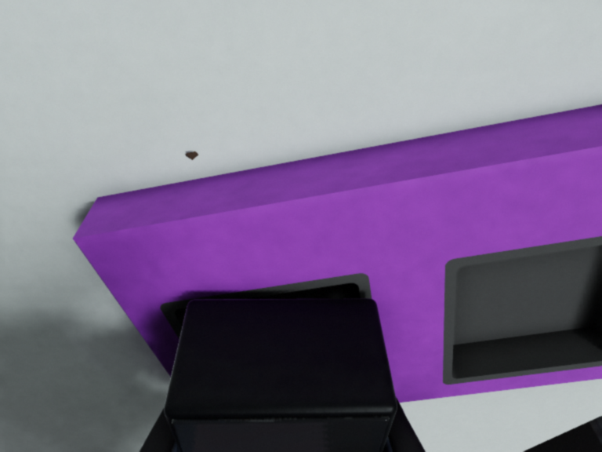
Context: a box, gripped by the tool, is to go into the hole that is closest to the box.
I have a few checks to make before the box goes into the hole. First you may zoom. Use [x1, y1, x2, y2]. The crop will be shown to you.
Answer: [110, 112, 450, 452]
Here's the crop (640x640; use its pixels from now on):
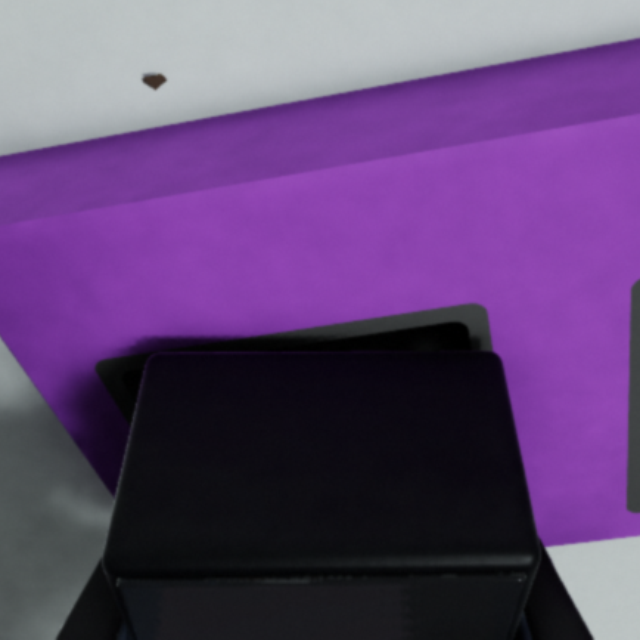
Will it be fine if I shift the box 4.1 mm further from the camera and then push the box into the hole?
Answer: No. Turn the box 12 degrees anticlockwise, as seen from its tail end. Then make that move, and guide it straight in.
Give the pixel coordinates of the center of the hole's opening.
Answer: (328, 454)
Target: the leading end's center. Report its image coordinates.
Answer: (326, 451)
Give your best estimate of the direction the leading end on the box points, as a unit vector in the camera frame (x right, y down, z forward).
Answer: [-0.02, -0.65, 0.76]
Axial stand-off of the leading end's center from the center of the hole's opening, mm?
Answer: 2.3 mm
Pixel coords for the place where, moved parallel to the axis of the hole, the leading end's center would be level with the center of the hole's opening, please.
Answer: (326, 439)
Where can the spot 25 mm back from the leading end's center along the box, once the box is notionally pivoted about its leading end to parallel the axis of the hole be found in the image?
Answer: (324, 616)
